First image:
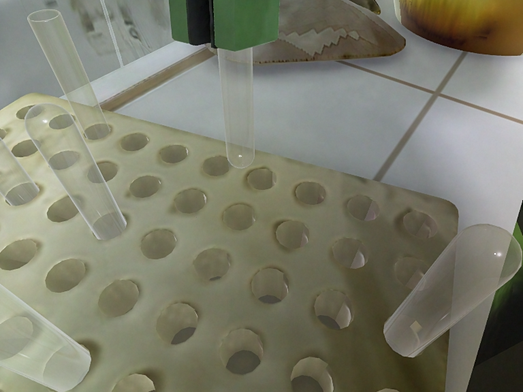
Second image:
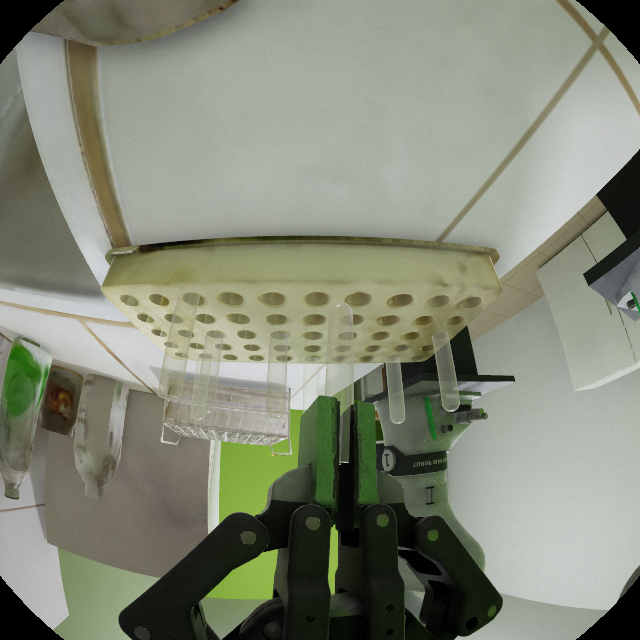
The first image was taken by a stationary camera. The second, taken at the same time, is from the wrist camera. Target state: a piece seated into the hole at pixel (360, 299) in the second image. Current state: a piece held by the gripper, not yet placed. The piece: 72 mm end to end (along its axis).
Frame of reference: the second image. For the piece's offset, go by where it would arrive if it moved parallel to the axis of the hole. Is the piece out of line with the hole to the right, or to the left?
left

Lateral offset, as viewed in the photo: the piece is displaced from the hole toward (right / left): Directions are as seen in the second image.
Left

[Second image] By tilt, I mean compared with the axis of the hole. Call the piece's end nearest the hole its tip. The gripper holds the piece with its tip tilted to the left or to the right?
The tip is tilted to the right.

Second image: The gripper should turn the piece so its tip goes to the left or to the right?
So the tip goes to the left.

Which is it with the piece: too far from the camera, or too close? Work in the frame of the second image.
Too close to the camera, 2.5 mm.

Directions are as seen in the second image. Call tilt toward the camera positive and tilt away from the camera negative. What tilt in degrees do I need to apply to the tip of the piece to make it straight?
+8°

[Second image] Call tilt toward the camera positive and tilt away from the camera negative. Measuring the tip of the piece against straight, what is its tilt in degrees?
-8°
